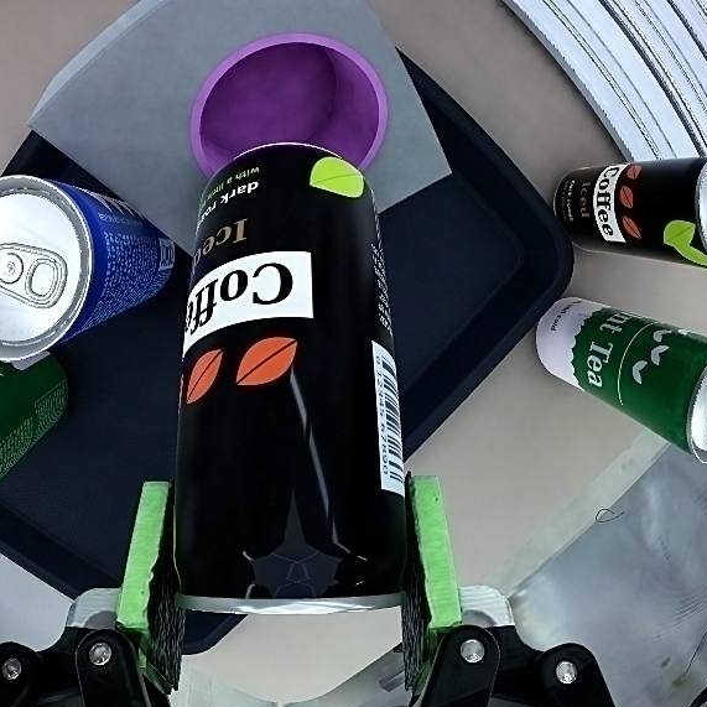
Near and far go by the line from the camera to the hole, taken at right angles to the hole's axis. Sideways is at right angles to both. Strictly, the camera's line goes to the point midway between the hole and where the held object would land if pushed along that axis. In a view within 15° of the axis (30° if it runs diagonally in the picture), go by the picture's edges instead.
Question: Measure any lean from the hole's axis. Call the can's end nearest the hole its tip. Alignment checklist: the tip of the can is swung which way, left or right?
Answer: right
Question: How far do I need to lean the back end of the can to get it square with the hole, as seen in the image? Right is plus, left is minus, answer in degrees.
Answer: 20.1°
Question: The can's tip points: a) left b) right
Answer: b
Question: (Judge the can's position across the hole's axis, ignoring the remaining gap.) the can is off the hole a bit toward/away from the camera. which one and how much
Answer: away, 17 mm
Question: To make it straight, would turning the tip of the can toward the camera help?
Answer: No
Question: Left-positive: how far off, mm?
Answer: 14 mm
